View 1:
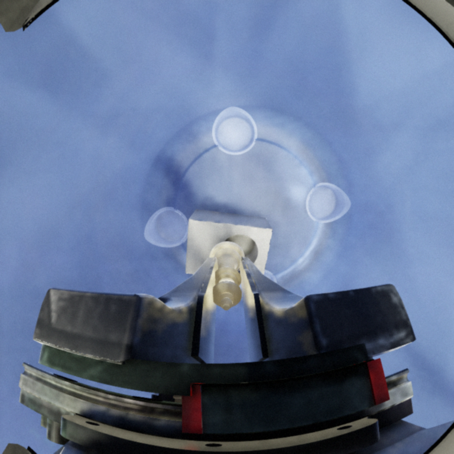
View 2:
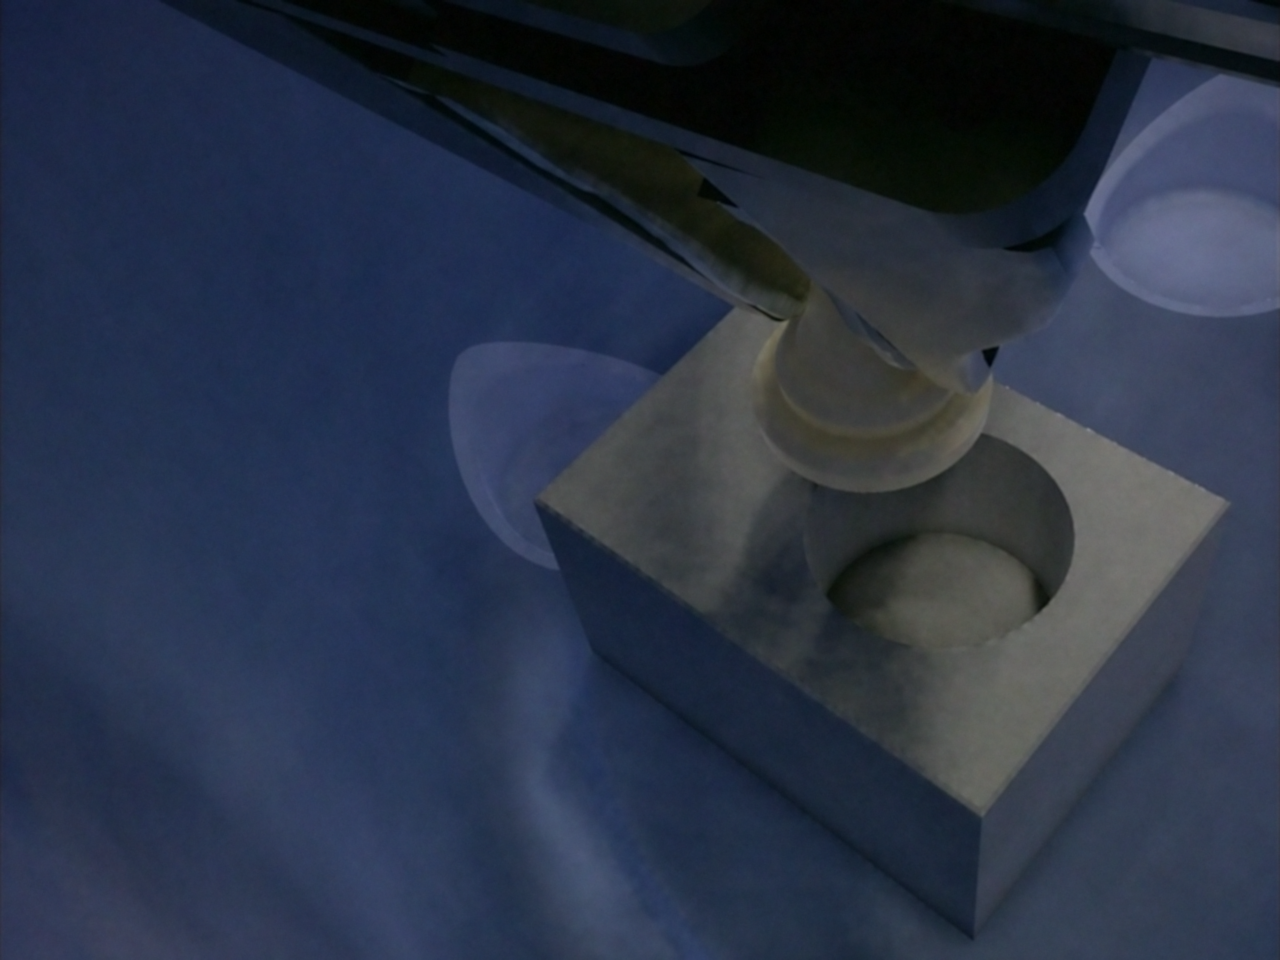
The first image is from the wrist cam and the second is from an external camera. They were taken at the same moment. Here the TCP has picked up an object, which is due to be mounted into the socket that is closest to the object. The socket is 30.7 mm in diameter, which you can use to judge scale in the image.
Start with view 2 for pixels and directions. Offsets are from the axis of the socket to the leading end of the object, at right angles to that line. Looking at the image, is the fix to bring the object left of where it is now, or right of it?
The fix is to bring it right.
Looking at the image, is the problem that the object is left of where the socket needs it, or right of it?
It's left of it.
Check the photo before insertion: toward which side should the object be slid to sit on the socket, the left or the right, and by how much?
The right, 6.9 mm
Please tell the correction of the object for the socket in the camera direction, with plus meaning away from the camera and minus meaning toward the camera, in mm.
-7.2 mm
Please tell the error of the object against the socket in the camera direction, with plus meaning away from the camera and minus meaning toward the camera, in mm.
+7.2 mm
